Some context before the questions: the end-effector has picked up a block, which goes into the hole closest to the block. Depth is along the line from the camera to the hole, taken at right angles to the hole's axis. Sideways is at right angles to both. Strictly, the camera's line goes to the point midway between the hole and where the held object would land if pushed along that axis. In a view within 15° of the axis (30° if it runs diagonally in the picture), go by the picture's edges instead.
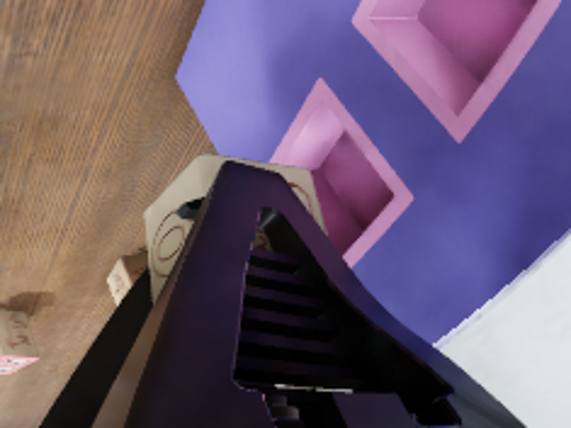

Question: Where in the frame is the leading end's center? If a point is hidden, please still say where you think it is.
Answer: (289, 253)
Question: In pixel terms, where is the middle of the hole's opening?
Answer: (326, 186)
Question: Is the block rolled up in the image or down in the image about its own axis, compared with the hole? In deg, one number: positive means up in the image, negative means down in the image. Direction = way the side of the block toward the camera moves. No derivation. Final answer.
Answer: -9.3
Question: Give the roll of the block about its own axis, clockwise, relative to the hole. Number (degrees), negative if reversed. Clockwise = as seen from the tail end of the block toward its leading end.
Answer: 9.3
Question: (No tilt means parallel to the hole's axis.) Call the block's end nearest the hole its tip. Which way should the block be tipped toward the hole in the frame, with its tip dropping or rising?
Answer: rising
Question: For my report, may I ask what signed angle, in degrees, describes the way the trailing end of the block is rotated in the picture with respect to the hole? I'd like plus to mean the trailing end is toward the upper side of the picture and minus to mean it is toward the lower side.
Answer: +15.9°
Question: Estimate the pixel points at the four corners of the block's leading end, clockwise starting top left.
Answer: (245, 223), (313, 168), (345, 288), (266, 330)
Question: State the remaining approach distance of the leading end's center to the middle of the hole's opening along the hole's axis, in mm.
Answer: 15.2 mm
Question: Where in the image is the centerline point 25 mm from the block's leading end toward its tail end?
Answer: (195, 247)
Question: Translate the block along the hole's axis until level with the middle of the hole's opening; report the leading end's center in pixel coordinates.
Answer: (336, 237)
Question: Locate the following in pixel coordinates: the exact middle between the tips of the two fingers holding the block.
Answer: (218, 217)
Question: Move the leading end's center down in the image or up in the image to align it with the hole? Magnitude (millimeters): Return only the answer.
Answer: Up, 13.2 mm
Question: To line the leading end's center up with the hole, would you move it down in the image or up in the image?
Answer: Up
